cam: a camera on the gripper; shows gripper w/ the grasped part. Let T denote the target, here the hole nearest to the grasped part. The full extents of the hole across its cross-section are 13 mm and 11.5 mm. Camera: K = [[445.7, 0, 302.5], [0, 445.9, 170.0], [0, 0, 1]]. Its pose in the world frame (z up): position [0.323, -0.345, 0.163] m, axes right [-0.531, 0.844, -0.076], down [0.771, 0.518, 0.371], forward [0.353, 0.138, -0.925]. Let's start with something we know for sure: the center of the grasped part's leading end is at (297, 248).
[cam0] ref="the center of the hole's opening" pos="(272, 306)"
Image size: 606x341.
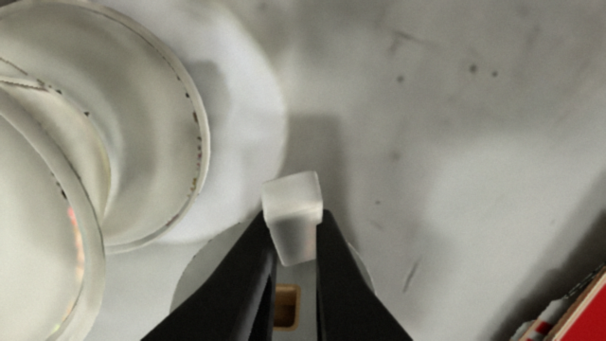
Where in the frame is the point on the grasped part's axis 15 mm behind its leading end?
(293, 219)
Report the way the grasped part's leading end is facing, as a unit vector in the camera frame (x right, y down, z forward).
[0.06, 0.57, 0.82]
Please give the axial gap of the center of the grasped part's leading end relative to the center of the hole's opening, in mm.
20.3
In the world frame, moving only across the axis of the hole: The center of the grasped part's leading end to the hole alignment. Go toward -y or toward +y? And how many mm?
3.8 mm -y
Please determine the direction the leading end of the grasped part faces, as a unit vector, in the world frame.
[0.70, 0.46, -0.55]
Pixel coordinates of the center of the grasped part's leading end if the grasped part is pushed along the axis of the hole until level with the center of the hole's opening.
(301, 277)
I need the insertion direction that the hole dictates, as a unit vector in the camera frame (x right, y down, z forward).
[0.05, 0.57, 0.82]
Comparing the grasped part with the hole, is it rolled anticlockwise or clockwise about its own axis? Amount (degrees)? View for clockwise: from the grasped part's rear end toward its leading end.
13° anticlockwise
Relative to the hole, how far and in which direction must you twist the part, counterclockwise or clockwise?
Twist it 13° clockwise.
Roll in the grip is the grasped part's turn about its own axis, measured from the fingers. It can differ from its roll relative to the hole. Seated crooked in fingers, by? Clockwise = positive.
-11°
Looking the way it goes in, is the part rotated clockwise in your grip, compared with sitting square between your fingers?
No
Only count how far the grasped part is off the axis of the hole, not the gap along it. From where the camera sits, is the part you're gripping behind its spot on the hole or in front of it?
Behind
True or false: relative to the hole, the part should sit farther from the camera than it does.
False
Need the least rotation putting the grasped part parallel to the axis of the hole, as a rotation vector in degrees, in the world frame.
[0, 0, 0]
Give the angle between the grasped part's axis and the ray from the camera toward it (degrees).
25
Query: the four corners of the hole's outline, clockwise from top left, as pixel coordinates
(252, 286), (297, 287), (294, 328), (247, 326)
